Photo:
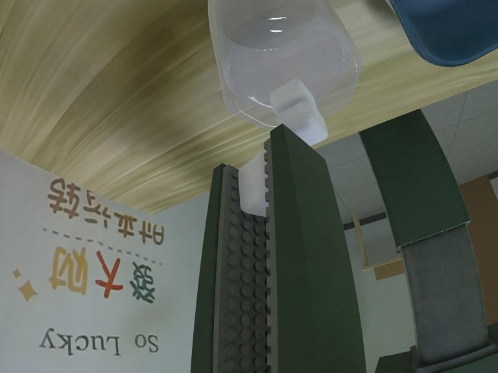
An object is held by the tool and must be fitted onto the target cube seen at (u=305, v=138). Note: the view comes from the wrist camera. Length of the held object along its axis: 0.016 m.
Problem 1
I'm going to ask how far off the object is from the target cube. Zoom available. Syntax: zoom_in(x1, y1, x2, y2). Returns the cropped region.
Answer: zoom_in(160, 0, 440, 280)
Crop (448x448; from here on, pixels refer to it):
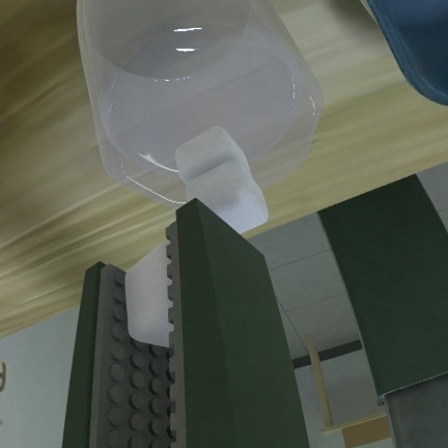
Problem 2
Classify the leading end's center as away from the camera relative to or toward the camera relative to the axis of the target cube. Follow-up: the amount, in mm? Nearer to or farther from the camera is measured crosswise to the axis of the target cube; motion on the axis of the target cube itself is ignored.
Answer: toward, 12 mm
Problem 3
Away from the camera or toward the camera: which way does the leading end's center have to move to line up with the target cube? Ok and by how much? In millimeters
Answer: away, 12 mm
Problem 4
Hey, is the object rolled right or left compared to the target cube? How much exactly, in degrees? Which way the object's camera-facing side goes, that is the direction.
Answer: left, 16.9 deg
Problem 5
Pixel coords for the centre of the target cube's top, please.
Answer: [233, 221]
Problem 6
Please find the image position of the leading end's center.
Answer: [166, 260]
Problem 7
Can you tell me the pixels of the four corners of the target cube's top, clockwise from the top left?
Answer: [191, 220], [247, 192], [271, 223], [221, 245]
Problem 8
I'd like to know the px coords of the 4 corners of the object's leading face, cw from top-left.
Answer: [120, 270], [166, 231], [213, 250], [166, 283]
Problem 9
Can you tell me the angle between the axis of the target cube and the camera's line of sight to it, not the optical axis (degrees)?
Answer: 54.6 deg
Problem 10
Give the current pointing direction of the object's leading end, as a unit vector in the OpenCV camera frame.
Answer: [-0.08, -0.89, 0.45]
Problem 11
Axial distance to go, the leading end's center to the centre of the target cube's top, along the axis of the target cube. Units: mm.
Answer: 14 mm
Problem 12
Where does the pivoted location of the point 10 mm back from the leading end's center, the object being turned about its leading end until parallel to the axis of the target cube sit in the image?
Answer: [172, 303]
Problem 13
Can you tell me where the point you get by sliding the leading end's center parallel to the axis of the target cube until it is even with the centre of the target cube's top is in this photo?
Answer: [158, 206]
